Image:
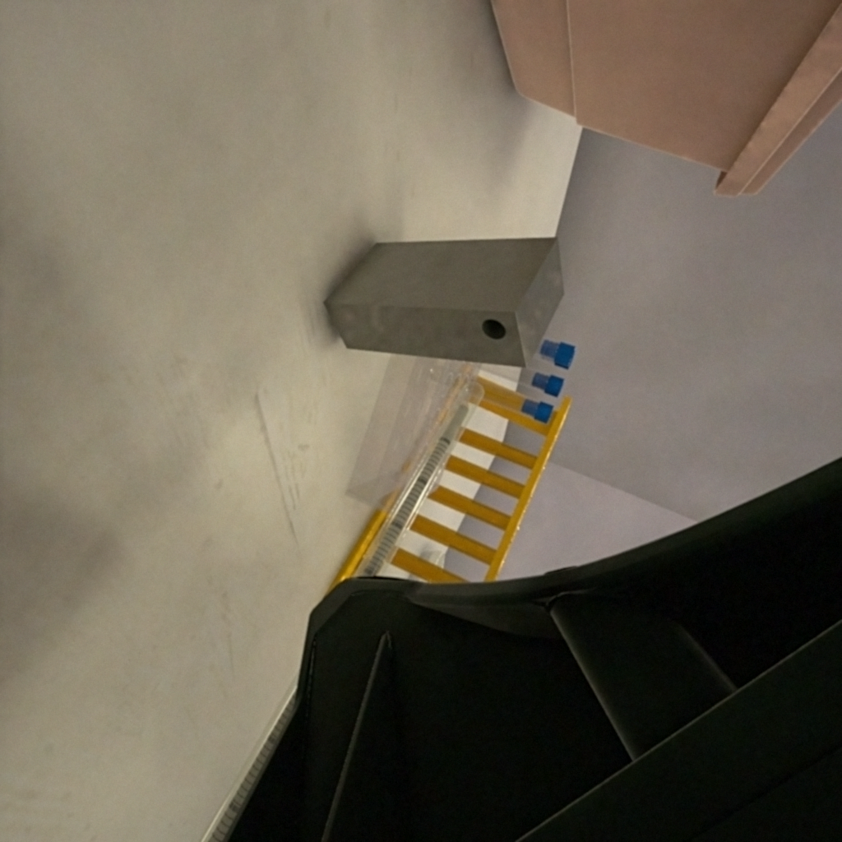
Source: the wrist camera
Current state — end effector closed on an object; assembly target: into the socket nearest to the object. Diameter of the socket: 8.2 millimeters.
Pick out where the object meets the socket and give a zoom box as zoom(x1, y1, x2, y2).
zoom(360, 230, 620, 490)
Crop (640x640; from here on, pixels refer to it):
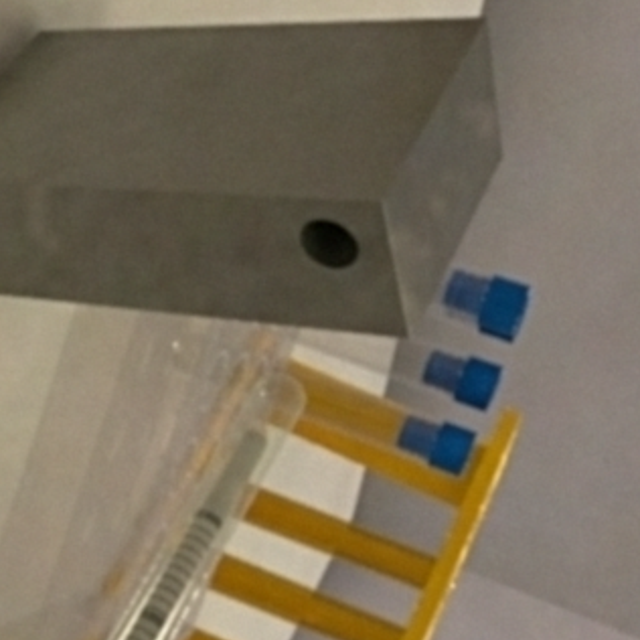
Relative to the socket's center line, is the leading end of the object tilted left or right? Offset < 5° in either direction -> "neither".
neither
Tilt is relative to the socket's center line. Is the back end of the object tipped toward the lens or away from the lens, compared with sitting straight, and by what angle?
Away from the lens, 9°
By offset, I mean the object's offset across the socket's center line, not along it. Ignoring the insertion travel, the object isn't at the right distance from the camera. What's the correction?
Move it farther from the camera.
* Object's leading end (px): (287, 382)
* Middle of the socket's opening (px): (329, 244)
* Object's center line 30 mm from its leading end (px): (161, 602)
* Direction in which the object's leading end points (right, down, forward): [0.48, -0.79, 0.38]
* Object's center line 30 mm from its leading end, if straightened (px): (171, 588)
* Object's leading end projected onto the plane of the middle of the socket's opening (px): (374, 227)
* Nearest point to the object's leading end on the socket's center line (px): (240, 395)
